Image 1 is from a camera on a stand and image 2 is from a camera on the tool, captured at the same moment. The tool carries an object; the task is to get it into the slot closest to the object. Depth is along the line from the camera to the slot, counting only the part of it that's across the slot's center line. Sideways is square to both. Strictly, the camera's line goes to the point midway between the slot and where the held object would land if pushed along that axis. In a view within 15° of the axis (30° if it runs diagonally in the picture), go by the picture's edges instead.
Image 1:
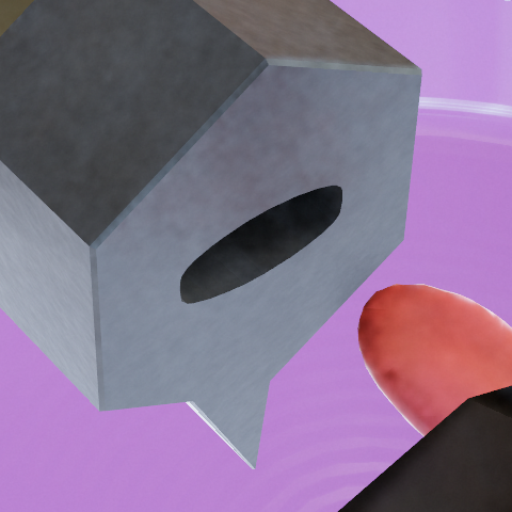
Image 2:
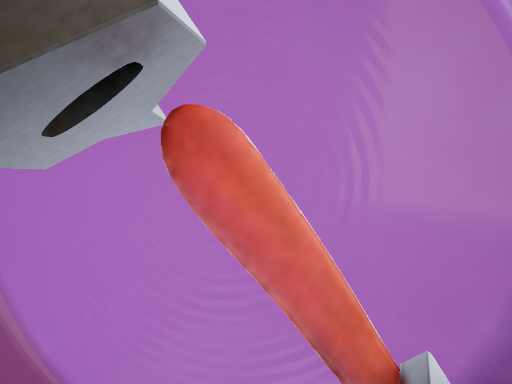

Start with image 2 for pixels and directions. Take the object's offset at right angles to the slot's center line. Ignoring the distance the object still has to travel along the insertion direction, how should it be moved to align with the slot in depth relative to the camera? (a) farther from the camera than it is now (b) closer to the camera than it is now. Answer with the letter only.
b
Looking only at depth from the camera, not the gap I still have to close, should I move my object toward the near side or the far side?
Toward the near side.
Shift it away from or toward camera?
Toward
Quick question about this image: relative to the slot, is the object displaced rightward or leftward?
It's displaced rightward.
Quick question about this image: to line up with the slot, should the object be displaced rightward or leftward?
It should be displaced leftward.
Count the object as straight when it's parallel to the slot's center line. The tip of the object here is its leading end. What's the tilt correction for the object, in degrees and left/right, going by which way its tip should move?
2° right
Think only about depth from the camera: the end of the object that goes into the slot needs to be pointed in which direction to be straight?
Away from the camera
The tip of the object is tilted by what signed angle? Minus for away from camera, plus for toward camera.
+5°
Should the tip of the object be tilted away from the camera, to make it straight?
Yes
